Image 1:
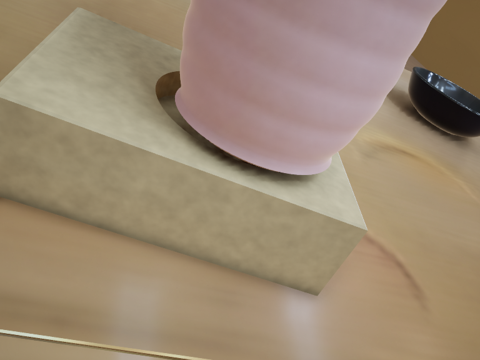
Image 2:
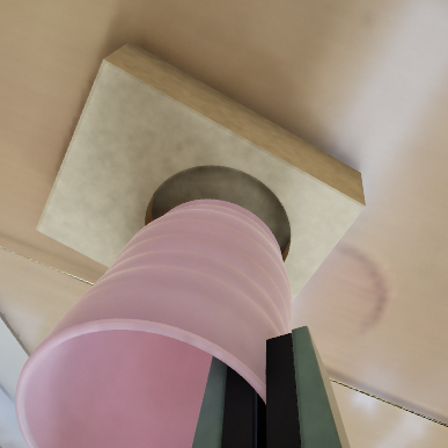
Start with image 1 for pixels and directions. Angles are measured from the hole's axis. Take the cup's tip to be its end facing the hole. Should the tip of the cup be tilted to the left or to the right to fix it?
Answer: The tip should be tilted to the left.
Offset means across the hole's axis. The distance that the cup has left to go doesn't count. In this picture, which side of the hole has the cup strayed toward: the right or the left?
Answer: It has strayed toward the right.
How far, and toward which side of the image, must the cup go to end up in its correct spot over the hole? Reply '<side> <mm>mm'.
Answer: left 7.3mm
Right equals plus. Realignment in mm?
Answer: -7.3 mm
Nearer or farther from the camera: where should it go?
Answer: farther
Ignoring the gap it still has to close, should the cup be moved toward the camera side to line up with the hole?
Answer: No
